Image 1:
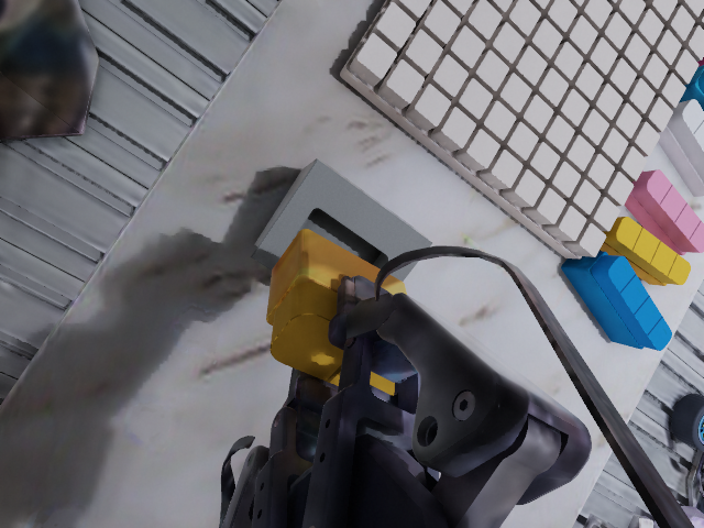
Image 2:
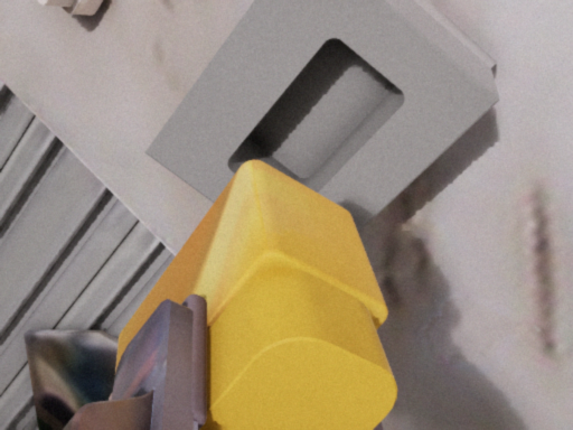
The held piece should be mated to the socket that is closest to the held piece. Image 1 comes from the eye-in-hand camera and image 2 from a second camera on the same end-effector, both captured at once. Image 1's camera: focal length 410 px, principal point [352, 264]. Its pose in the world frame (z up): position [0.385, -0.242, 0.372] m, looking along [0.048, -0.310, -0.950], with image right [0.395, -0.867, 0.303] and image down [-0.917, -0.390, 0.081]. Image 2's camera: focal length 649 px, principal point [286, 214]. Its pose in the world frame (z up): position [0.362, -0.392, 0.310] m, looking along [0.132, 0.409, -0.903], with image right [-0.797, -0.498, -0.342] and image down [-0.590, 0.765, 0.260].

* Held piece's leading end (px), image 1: [340, 278]
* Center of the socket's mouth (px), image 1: [340, 251]
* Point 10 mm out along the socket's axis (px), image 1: [340, 255]
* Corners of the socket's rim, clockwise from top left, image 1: [315, 205], [390, 257], [362, 294], [288, 245]
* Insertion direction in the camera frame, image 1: [-0.06, -0.28, 0.96]
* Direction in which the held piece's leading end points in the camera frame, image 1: [-0.07, -0.56, 0.83]
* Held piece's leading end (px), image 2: [232, 280]
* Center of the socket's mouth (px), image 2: [311, 133]
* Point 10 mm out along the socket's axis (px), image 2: [307, 145]
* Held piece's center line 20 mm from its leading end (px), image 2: [237, 333]
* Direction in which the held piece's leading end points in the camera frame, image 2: [-0.13, -0.51, 0.85]
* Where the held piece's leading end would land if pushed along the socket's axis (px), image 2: [289, 137]
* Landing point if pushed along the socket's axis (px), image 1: [336, 240]
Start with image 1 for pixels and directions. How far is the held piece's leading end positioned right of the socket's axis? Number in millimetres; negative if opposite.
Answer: -2.5
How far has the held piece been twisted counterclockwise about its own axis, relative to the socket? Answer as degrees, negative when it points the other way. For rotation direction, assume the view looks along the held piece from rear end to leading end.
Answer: 1.6
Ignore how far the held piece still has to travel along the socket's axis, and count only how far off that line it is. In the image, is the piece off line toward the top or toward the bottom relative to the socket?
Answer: Toward the top
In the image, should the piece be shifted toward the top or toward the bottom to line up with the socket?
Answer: Toward the bottom
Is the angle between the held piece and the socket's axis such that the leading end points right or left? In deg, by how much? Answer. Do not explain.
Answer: 1.0° left
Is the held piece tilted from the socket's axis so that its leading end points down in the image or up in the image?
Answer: Up
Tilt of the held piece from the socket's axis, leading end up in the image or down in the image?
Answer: Up
